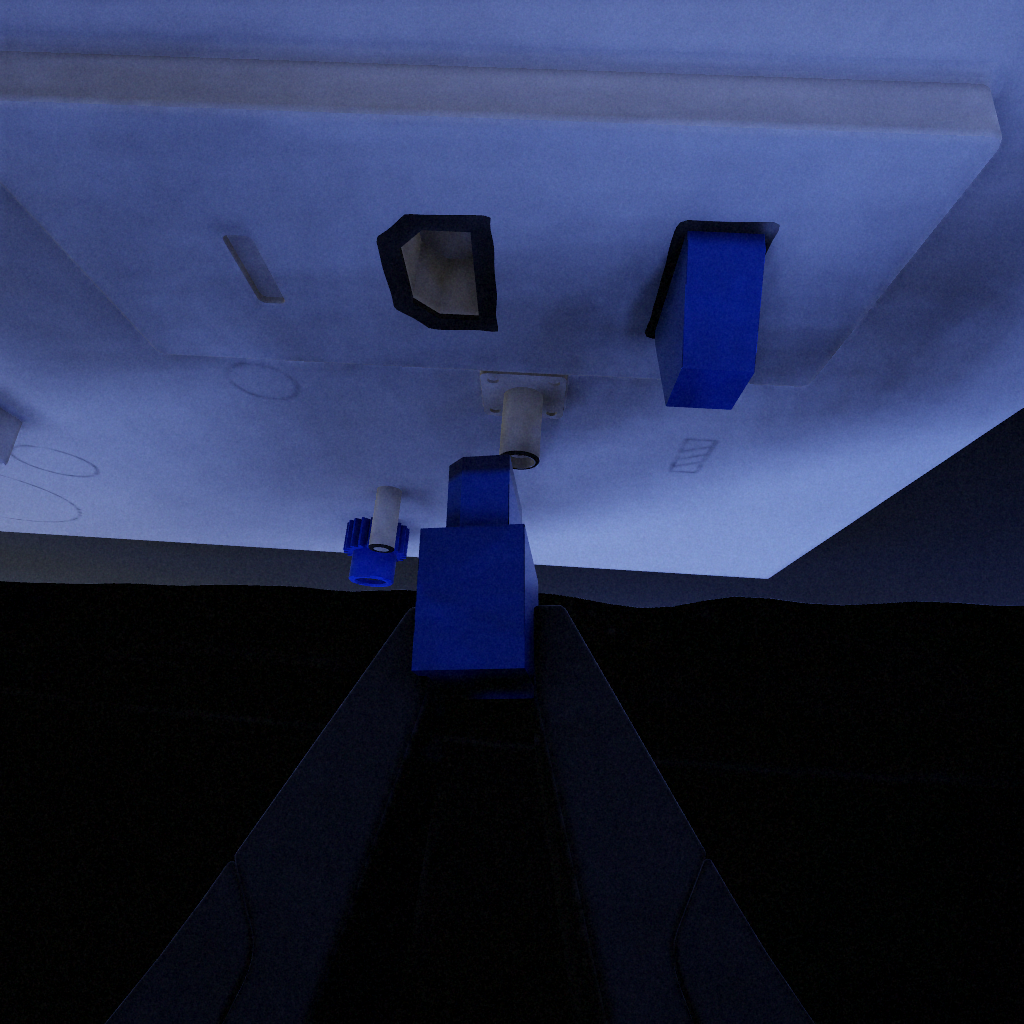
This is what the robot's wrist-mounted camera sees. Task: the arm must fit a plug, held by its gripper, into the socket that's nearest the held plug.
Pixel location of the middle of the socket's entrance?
[442, 278]
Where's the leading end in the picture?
[487, 486]
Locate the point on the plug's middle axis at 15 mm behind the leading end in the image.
[485, 592]
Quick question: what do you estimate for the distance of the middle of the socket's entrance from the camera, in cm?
9.8 cm
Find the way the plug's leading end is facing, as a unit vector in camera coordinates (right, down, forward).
[0.00, -0.91, 0.42]
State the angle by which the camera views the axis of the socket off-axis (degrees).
51 deg
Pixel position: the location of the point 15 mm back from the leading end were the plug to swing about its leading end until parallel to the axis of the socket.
[477, 594]
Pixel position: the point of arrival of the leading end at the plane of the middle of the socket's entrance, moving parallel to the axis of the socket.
[502, 307]
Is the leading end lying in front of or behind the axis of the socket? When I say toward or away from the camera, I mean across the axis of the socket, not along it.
Behind
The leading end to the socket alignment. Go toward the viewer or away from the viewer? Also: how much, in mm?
Toward, 4.7 mm
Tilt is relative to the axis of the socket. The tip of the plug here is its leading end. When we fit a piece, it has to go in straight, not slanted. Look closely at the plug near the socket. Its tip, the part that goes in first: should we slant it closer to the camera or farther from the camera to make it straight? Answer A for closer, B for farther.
A
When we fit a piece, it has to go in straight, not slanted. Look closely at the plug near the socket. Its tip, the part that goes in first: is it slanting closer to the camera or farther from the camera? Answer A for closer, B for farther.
B
